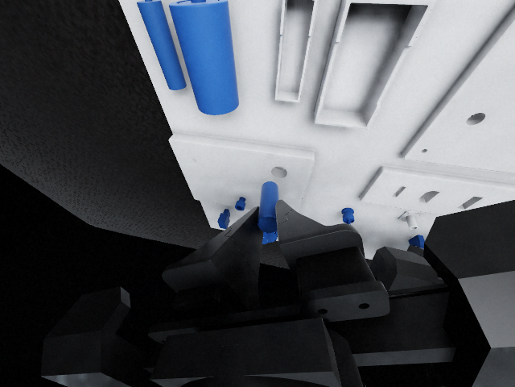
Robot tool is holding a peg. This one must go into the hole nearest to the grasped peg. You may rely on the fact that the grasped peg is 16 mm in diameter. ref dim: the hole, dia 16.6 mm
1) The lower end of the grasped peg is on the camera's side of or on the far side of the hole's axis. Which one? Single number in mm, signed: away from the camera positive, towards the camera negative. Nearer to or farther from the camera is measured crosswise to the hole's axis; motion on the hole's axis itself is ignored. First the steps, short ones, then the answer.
Leading end at [269, 188], hole at [279, 172]
Gap along the axis ≈ 31.2 mm
Pushed straight in, it lands at [274, 165]
Its miss has a component of 6.0 px towards the camera
Scale that way ≈ 0.7 px/mm
Offset = 6.0 / 0.7 = 8.6 mm
Answer: -8.6
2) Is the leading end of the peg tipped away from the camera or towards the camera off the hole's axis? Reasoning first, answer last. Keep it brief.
If it were straight, the peg would be seen about 50° from end-on
It's seen about 31° from end-on
Its rear end leans 50 - 31 = 19° towards the camera, so its leading end points away from the camera
Answer: Away
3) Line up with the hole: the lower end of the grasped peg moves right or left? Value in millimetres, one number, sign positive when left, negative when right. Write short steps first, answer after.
Leading end at [269, 188], hole at [279, 172]
Gap along the axis ≈ 31.2 mm
Pushed straight in, it lands at [274, 165]
Its miss has a component of 5.4 px left
Scale that way ≈ 0.97 px/mm
Offset = 5.4 / 0.97 = 5.6 mm
Answer: -5.6
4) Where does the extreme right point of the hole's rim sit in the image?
[287, 174]
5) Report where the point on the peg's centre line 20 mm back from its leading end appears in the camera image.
[269, 201]
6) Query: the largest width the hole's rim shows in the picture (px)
16
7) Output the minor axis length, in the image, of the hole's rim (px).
11
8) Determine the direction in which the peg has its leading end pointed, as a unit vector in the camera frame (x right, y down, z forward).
[0.06, -0.53, 0.85]
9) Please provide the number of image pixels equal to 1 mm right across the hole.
1.0
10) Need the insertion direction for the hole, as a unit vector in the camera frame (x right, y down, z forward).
[0.21, -0.76, 0.61]
